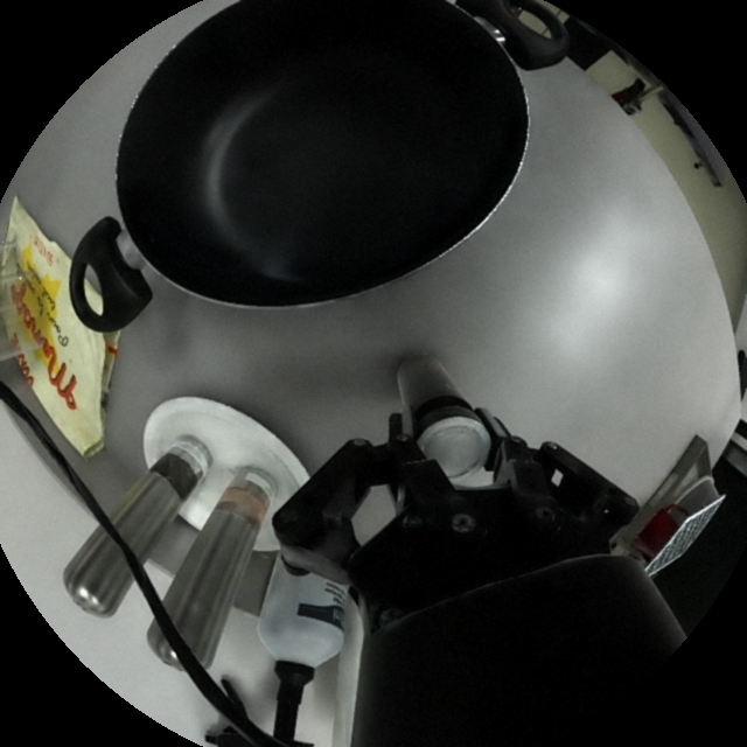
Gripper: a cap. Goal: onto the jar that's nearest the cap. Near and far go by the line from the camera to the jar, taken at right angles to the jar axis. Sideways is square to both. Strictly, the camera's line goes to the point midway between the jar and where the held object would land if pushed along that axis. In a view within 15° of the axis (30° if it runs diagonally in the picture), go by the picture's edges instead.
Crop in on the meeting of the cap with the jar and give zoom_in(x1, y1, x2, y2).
zoom_in(380, 360, 500, 480)
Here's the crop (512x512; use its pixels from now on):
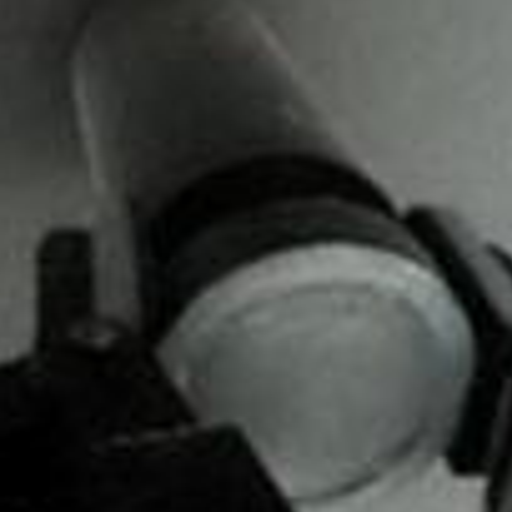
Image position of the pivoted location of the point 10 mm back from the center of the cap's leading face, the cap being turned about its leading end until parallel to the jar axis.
(309, 387)
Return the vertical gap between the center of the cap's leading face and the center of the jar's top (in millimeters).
14.1 mm
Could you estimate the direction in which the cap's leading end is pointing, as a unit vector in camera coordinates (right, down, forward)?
[0.03, -0.32, 0.95]
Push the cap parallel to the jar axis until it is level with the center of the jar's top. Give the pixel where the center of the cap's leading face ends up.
(267, 288)
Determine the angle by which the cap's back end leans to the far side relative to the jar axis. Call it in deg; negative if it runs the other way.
-1
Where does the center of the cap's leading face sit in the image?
(290, 343)
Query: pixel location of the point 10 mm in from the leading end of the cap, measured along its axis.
(307, 387)
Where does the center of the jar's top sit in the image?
(270, 288)
